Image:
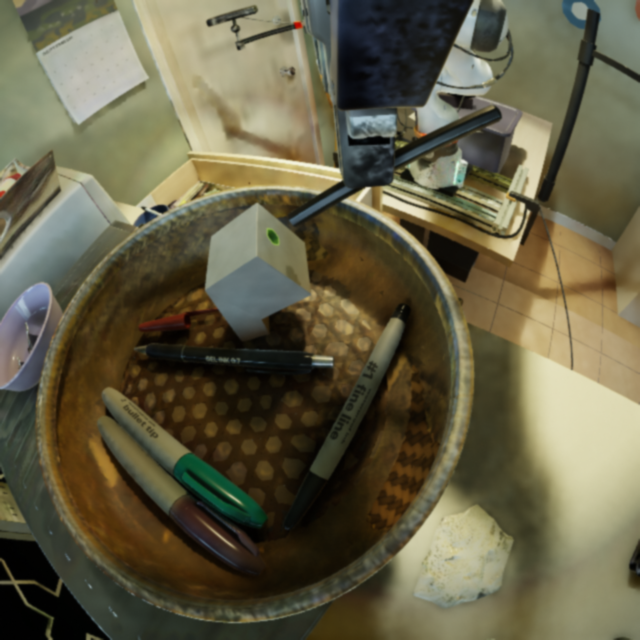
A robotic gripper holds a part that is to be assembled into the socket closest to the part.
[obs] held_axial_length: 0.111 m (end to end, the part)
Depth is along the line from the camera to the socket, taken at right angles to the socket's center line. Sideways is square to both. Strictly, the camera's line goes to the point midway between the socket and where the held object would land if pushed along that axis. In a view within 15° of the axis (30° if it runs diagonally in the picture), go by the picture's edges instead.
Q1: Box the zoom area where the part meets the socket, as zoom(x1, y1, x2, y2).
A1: zoom(240, 160, 340, 260)
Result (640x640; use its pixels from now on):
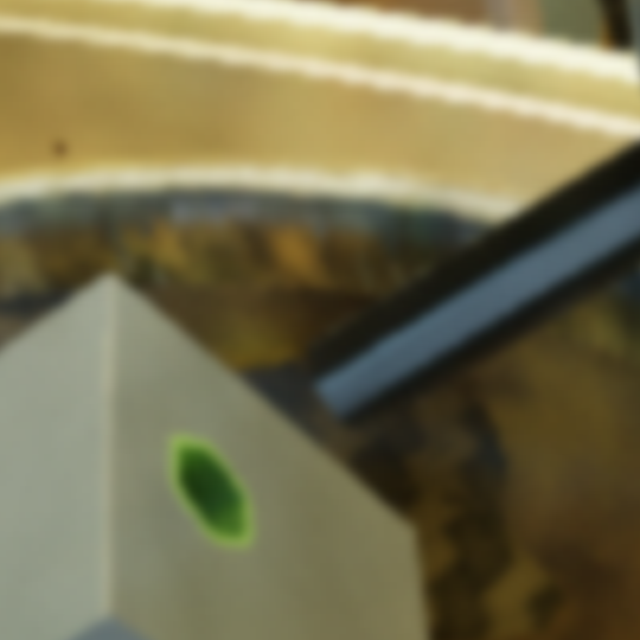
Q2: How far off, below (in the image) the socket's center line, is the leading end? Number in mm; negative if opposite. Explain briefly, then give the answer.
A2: Leading end at (339, 388), socket at (212, 491)
Gap along the axis ≈ 13.7 mm
Pushed straight in, it lands at (202, 473)
Its miss has a component of 19.8 px toward the top of the picture
Scale that way ≈ 12.5 px/mm
Offset = 19.8 / 12.5 = 1.6 mm
=> -1.6
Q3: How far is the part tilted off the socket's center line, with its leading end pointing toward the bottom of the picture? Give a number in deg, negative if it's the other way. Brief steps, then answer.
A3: Leading end at (339, 388)
20 mm back along its center line: (557, 253)
If it were straight, that would be at (558, 259)
The difference has a component of 5.3 px toward the top of the picture
At about 13.59 px/mm, that's 5.3 / 13.59 = 0.4 mm
Its back end leans asin(0.4 / 20) = 1° that way, so its leading end points toward the bottom of the picture
=> 1
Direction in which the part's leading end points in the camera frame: [-0.82, 0.38, 0.43]
